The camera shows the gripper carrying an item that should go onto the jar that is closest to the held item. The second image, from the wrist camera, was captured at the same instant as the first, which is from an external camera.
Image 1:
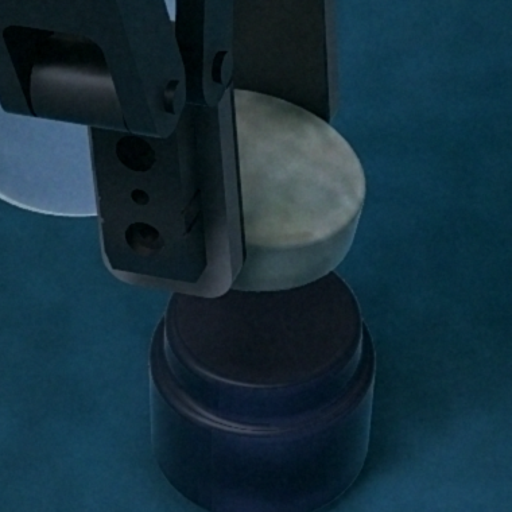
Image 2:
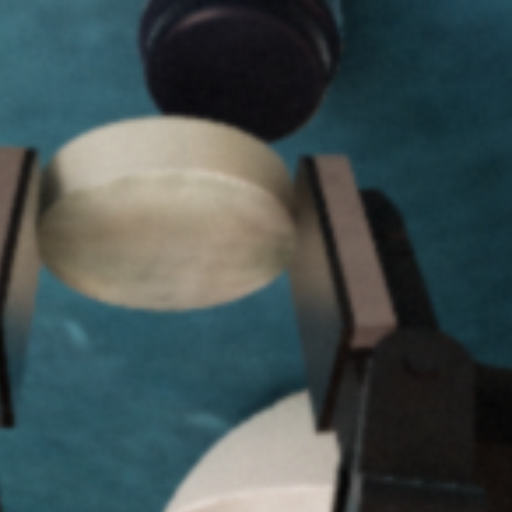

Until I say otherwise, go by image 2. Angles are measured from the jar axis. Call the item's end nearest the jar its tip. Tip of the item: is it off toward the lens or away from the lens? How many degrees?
Toward the lens, 7°

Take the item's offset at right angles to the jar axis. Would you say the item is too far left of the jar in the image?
Yes

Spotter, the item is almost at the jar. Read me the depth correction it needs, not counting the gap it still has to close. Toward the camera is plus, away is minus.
-2.3 mm

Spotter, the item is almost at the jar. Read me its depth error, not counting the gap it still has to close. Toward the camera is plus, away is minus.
+2.3 mm

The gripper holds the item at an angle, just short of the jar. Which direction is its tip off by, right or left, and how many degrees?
Left, 9 degrees

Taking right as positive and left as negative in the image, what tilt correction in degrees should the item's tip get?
9°

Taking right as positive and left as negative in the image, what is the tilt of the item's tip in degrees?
-9°
